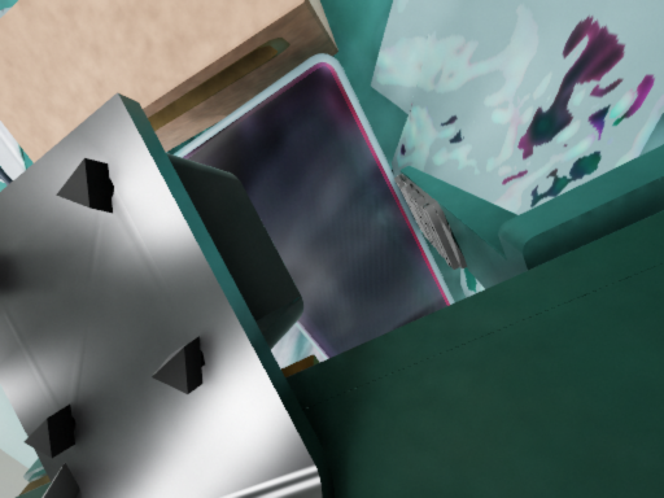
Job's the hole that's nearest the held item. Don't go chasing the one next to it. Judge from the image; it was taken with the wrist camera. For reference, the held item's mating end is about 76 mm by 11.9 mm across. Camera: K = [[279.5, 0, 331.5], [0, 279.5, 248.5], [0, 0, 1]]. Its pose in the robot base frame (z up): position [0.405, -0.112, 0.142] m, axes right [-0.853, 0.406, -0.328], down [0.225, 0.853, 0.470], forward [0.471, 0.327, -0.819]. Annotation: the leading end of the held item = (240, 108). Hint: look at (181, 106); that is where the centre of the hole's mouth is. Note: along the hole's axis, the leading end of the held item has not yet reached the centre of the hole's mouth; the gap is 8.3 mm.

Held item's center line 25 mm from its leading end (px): (280, 168)
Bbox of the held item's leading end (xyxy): [162, 48, 322, 161]
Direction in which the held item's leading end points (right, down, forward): [-0.51, -0.76, -0.41]
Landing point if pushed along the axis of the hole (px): (228, 84)
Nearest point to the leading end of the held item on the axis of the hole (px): (195, 129)
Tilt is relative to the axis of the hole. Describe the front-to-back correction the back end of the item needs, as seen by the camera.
Leaning toward the camera
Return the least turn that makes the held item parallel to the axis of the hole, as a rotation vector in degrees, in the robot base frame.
[8, 0, -4]
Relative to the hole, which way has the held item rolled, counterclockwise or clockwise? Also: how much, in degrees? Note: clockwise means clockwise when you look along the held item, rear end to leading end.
10° clockwise
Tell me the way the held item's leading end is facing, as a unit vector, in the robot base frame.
[0.07, -0.99, 0.14]
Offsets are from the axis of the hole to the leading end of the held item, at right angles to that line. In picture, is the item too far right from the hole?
Yes
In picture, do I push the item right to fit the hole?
No
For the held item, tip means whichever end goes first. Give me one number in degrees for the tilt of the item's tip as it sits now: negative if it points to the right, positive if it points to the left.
+8°
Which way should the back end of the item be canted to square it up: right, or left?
It should be canted left.
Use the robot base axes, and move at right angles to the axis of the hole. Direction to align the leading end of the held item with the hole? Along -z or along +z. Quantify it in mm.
10 mm +z
